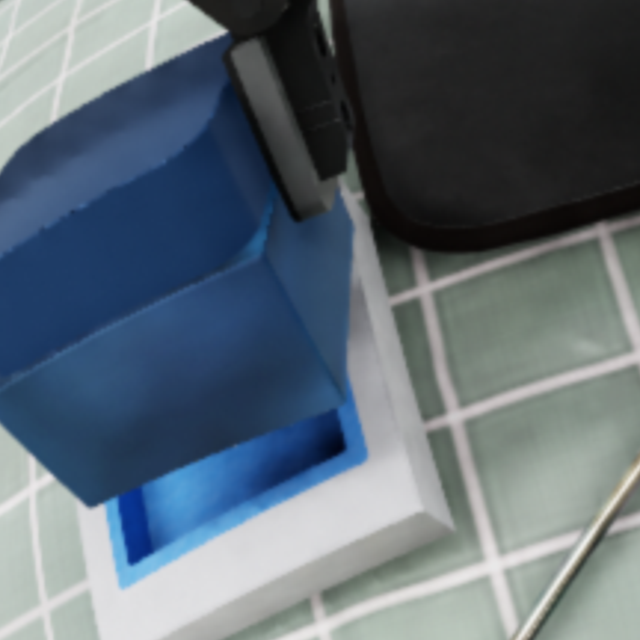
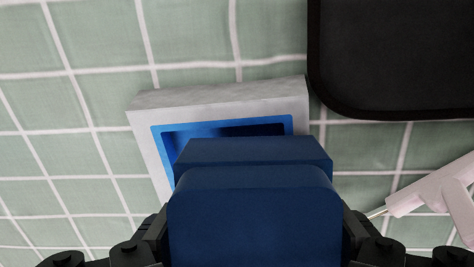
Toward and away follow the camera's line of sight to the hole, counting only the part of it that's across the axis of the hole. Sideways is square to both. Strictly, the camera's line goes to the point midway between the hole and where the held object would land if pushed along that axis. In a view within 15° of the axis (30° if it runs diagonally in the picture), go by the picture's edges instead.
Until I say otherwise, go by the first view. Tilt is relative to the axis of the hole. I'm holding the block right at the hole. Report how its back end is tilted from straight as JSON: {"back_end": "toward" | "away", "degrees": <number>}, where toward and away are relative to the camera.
{"back_end": "away", "degrees": 13.3}
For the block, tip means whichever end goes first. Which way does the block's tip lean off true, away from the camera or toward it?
Toward
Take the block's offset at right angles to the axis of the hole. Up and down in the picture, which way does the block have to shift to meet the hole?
Down
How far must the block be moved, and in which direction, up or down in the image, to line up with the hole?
9 mm down
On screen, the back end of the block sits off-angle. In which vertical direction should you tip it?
Down
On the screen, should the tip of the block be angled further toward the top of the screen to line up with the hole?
Yes
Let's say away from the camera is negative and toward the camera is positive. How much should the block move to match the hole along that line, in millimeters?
-10 mm
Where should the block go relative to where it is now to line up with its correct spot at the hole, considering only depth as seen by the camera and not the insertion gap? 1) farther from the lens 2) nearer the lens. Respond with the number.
1
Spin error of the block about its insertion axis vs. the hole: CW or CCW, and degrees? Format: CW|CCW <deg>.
CW 5.1
